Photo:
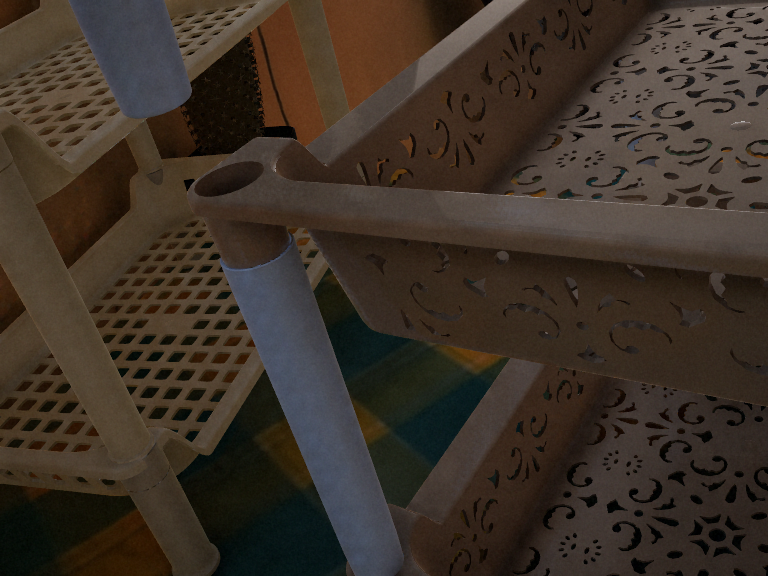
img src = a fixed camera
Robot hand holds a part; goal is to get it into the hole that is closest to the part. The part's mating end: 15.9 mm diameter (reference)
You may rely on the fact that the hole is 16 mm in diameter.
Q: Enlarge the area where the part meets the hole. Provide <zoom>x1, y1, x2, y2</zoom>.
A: <zoom>60, 0, 380, 320</zoom>
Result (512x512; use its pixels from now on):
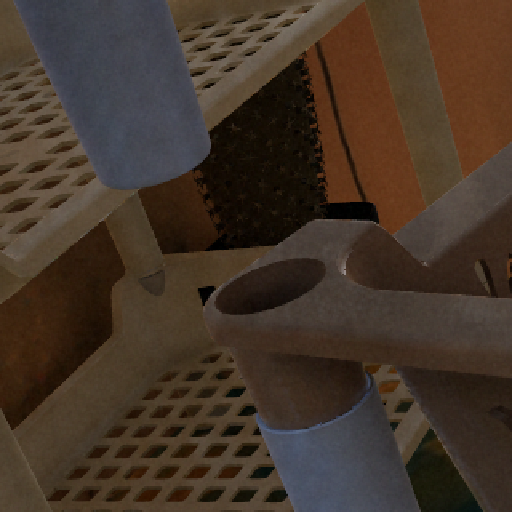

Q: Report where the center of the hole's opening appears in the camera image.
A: (270, 286)

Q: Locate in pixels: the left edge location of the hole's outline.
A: (214, 306)

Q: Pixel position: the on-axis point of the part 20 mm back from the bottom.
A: (96, 12)

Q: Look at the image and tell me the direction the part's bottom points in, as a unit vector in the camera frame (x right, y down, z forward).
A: [0.20, 0.78, 0.59]

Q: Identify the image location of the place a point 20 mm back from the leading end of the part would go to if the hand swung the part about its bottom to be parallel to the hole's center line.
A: (93, 10)

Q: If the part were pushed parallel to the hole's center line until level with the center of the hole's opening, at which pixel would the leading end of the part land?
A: (215, 307)

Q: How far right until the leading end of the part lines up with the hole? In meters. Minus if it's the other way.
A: +0.0083

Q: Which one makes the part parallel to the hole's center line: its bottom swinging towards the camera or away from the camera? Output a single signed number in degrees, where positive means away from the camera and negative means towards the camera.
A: -5

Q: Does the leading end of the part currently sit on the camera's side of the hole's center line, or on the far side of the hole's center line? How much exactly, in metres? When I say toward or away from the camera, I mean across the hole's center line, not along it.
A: camera's side, 0.0006 m
